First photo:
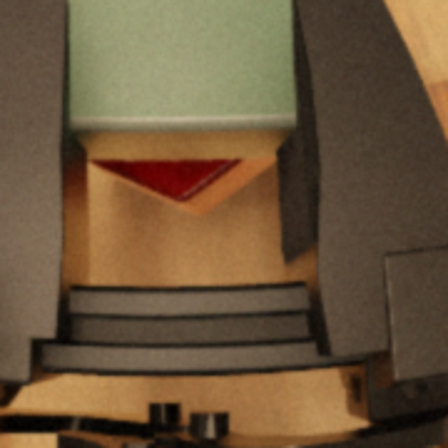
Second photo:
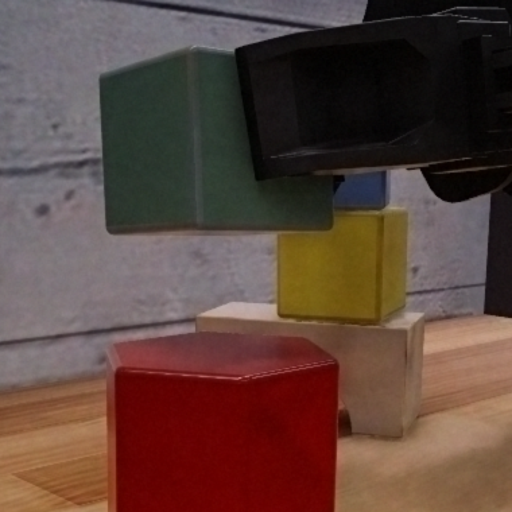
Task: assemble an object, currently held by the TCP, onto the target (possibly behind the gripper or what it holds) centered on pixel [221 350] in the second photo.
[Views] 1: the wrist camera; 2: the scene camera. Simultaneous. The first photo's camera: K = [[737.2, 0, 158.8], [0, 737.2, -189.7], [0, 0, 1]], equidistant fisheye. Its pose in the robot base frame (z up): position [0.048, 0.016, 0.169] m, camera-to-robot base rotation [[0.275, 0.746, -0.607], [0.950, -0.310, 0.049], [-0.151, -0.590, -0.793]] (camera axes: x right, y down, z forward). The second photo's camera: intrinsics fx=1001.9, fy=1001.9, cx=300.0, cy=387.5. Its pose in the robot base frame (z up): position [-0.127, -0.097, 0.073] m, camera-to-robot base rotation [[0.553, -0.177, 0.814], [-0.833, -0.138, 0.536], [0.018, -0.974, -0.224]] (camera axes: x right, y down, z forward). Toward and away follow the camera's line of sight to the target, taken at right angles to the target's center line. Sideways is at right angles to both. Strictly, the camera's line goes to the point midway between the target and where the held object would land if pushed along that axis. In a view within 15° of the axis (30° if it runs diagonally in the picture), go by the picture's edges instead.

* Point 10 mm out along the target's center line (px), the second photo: [221, 293]
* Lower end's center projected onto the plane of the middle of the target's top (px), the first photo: [196, 99]
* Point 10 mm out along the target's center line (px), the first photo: [162, 70]
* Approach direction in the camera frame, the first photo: [0.15, 0.59, 0.79]
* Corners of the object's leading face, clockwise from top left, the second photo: [103, 235], [197, 230], [336, 231], [235, 236]
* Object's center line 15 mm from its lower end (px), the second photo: [216, 146]
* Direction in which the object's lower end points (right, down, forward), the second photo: [0.01, 0.99, 0.13]
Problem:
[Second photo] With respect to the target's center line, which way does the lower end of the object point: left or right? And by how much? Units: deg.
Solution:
1 deg right
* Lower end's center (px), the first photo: [183, 68]
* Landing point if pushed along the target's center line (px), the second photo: [218, 344]
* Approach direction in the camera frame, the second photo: [-0.02, 0.97, 0.22]
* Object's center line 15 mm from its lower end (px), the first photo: [180, 41]
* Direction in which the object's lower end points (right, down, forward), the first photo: [0.06, 0.56, 0.82]
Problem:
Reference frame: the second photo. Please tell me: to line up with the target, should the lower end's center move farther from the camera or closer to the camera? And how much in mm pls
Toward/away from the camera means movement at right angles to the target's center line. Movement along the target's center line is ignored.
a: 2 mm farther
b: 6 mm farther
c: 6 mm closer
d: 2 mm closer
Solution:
c
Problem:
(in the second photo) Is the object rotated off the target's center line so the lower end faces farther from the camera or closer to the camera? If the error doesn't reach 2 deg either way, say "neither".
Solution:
Closer
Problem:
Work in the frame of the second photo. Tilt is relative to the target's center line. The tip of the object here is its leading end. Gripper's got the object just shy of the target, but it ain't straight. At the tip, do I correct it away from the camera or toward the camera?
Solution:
Away
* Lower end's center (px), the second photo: [218, 233]
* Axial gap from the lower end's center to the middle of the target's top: 20 mm
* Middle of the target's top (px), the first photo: [170, 85]
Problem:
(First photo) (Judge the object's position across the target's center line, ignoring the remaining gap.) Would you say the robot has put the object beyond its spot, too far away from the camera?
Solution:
No
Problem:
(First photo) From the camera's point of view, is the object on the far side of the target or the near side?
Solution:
The near side
